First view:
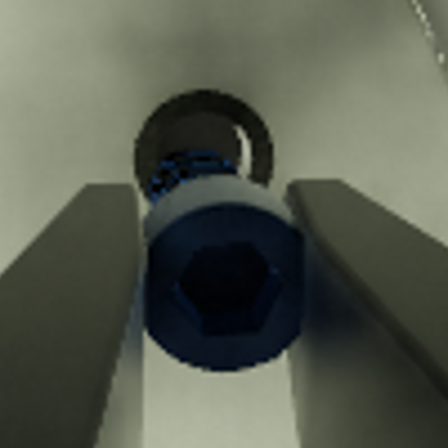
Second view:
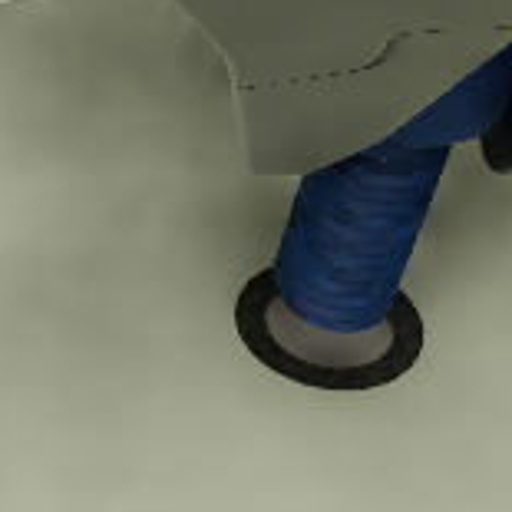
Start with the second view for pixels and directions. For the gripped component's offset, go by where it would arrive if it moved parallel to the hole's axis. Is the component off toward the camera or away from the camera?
toward the camera
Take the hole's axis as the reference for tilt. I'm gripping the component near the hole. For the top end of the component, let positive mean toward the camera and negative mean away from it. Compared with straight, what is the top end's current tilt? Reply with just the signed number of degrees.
6
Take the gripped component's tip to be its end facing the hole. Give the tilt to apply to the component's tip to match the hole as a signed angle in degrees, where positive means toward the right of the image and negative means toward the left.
+4°
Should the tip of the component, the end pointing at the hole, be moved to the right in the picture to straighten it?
Yes
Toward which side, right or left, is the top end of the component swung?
right
